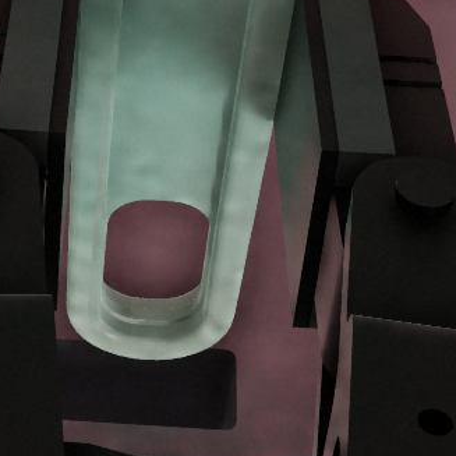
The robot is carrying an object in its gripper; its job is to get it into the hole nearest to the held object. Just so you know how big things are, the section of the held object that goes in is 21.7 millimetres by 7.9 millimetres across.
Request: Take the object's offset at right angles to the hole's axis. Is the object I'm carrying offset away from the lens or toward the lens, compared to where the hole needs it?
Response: It's offset away from the lens.
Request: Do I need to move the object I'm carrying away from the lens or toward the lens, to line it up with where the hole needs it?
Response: I need to move it toward the lens.
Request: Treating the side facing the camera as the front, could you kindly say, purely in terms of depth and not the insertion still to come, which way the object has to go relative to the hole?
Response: Toward the front
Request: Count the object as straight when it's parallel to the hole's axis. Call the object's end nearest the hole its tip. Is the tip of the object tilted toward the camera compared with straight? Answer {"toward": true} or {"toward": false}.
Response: {"toward": true}
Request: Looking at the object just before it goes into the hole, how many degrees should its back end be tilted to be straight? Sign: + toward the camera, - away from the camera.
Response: +7°
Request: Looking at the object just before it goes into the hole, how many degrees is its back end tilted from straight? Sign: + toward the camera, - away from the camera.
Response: -7°
